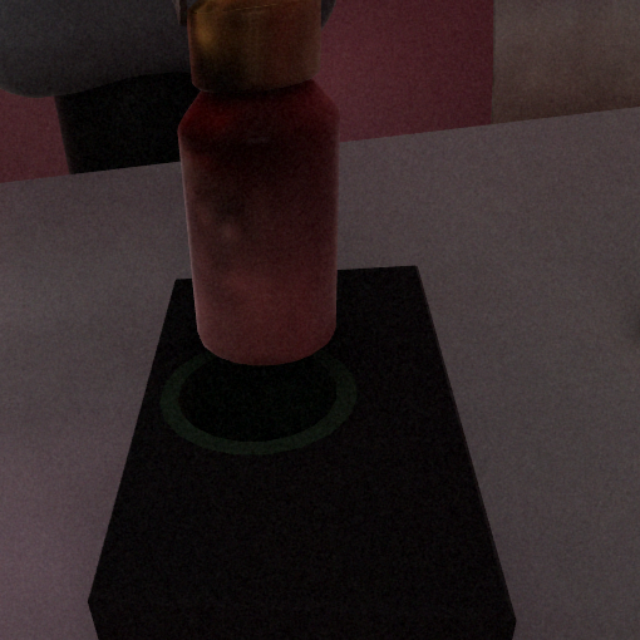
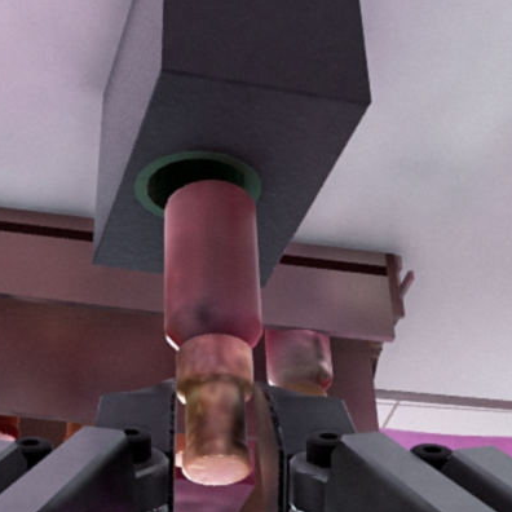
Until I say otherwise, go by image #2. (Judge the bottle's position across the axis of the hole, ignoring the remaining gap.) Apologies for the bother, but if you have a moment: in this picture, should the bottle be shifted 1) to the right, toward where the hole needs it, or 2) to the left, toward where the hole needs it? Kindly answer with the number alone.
2
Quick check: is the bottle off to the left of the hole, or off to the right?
It's off to the right.
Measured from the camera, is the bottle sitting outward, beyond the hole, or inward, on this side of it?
Inward
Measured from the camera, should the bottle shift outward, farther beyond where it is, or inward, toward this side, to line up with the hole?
Outward
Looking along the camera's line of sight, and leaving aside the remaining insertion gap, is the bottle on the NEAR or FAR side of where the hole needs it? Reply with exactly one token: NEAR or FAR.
NEAR
